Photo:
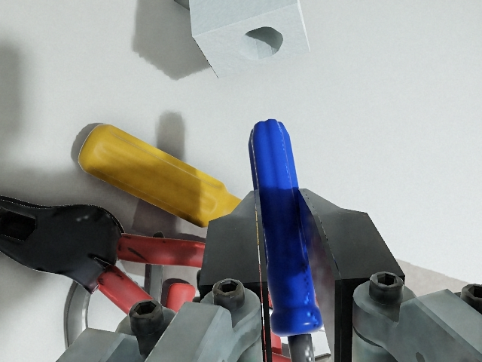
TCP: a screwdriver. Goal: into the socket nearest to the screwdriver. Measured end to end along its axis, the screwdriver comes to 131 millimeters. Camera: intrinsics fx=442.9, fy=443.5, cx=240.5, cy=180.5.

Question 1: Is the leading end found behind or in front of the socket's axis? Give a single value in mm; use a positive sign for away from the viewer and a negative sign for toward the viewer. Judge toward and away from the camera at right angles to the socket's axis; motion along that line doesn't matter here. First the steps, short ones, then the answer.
Leading end at (266, 125), socket at (260, 44)
Gap along the axis ≈ 36.1 mm
Pushed straight in, it lands at (253, 41)
Its miss has a component of 3.9 px toward the viewer
Scale that way ≈ 1.82 px/mm
Offset = 3.9 / 1.82 = 2.1 mm
Final answer: -2.1
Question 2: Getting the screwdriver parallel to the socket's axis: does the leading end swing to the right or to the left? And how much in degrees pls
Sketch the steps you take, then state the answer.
Leading end at (266, 125)
50 mm back along its center line: (289, 272)
If it were straight, that would be at (289, 272)
The difference has a component of 0.7 px to the left
At about 3.42 px/mm, that's 0.7 / 3.42 = 0.2 mm
Its rear end leans asin(0.2 / 50) = 0° that way
Final answer: 0°
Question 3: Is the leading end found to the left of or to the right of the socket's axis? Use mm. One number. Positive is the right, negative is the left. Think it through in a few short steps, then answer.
Leading end at (266, 125), socket at (260, 44)
Gap along the axis ≈ 36.1 mm
Pushed straight in, it lands at (253, 41)
Its miss has a component of 6.5 px to the left
Scale that way ≈ 2.7 px/mm
Offset = 6.5 / 2.7 = 2.4 mm
Final answer: -2.4
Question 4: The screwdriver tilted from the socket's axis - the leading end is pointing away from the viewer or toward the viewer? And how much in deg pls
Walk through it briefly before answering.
If it were straight, the screwdriver would be seen about 60° from end-on
It's seen about 60° from end-on
Its rear end leans 60 - 60 = 0°
Final answer: 0°
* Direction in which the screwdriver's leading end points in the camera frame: [-0.11, -0.91, 0.39]
